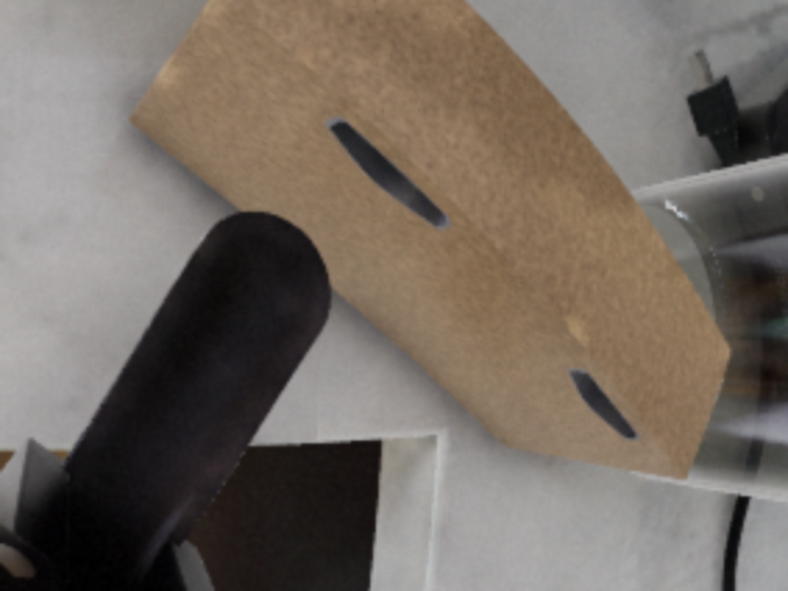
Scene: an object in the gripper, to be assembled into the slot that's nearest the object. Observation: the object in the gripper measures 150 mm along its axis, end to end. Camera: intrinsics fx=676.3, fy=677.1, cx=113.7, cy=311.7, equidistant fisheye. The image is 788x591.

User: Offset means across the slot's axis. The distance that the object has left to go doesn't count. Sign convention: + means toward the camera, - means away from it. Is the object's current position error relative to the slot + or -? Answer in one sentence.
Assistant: The error is +.
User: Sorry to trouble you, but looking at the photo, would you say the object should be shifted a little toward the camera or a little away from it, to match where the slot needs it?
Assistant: away
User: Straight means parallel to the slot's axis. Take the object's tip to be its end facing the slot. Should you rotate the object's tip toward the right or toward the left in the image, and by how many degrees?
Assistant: Toward the right, 3°
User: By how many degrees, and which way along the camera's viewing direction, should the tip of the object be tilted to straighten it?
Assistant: 6° toward the camera
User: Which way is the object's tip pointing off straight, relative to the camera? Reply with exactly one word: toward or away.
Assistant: away
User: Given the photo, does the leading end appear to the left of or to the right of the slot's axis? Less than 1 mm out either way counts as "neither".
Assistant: Left
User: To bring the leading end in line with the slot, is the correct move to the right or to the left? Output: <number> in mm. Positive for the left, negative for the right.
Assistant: -8.6
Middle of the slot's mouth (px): [387, 176]
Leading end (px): [296, 230]
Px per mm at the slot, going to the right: 5.4
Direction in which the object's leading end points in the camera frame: [0.55, -0.80, 0.24]
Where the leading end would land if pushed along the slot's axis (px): [354, 139]
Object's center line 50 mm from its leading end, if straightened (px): [122, 481]
